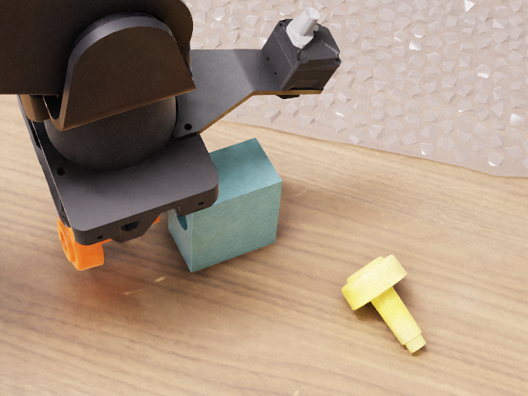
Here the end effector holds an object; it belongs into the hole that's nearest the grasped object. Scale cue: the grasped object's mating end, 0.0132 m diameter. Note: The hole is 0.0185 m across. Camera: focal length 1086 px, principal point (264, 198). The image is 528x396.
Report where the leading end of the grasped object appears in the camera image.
(156, 212)
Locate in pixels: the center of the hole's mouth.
(180, 213)
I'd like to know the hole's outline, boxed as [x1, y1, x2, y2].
[173, 196, 187, 230]
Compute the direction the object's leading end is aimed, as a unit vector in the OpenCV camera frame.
[0.90, -0.28, 0.32]
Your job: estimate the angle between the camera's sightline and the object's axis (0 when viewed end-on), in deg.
77
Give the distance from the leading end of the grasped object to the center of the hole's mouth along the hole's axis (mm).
9.2
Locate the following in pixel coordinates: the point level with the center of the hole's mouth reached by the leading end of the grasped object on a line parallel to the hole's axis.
(173, 207)
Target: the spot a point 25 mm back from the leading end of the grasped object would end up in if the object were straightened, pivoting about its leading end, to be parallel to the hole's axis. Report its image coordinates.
(111, 228)
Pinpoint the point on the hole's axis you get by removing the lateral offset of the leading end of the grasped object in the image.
(163, 219)
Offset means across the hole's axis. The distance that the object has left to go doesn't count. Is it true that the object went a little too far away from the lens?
Yes
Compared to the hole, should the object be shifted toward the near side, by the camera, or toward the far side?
Toward the near side, 9.4 mm.
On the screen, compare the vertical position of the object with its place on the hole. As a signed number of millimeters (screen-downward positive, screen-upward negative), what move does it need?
+4.2 mm
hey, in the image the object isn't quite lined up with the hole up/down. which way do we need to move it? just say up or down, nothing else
down
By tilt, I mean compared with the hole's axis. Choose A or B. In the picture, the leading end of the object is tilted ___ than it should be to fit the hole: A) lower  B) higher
A
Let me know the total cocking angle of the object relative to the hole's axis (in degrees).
2
